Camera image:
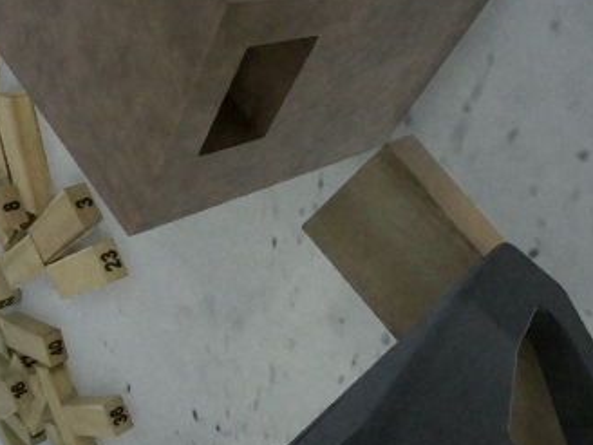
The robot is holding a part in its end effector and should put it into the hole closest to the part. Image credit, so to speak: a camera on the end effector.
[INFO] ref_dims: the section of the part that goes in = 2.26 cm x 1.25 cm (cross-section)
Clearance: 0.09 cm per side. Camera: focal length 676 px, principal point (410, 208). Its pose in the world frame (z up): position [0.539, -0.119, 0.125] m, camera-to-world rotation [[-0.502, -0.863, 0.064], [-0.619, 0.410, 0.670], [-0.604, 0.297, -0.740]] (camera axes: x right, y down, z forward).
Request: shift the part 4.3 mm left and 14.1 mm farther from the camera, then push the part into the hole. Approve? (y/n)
No. That move goes the wrong way. Tilt the part's rear end 9.1 deg closer to the camera, pivoting on its leading end. Turn it 17.0 deg counterclockwise, as seen from its rear end. Shift the part 4.3 mm left and 14.1 mm closer to the camera. Then slide it straight in.

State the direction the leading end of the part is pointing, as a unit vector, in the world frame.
[0.98, 0.13, 0.13]

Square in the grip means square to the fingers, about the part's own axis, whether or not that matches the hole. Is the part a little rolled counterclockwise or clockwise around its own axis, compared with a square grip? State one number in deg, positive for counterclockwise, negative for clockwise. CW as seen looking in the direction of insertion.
-5.8

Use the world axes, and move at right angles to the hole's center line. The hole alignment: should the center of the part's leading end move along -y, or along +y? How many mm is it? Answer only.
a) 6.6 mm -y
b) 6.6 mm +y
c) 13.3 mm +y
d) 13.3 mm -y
a

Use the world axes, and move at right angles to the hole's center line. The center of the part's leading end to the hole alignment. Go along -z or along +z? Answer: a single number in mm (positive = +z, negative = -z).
13.1

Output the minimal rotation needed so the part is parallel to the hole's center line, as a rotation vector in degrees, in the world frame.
[-2, 7, 5]
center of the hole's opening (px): (256, 97)
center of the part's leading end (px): (356, 179)
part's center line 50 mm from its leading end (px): (546, 400)
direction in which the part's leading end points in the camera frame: [-0.65, -0.76, 0.05]

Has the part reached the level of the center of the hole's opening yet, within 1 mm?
no
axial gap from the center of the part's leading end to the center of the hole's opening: 16.5 mm
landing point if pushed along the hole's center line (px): (300, 110)
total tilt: 9.3 deg
